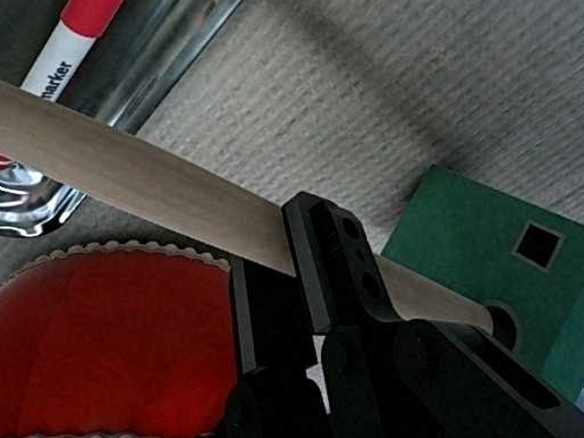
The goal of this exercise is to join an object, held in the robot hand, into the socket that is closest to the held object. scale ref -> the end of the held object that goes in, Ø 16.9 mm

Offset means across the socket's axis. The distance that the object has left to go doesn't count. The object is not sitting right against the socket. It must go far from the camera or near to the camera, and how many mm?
Near to the camera, by 3.4 mm.

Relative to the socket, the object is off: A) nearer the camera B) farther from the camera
B

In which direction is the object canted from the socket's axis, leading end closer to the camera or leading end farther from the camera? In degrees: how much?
5° farther

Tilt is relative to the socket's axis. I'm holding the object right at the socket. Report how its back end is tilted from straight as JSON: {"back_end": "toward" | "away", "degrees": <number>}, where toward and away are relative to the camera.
{"back_end": "toward", "degrees": 5}

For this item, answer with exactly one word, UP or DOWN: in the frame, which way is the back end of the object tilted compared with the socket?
DOWN

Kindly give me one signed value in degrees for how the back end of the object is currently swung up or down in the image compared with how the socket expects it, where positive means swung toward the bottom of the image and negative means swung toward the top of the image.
+3°
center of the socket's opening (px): (492, 331)
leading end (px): (476, 325)
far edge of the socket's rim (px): (472, 320)
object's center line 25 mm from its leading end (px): (447, 312)
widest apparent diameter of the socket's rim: 54 px
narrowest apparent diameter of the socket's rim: 45 px
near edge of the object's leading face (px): (493, 334)
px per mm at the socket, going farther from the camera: 2.2
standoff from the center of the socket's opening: 7.3 mm
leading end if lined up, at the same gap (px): (484, 326)
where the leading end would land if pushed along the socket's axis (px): (485, 329)
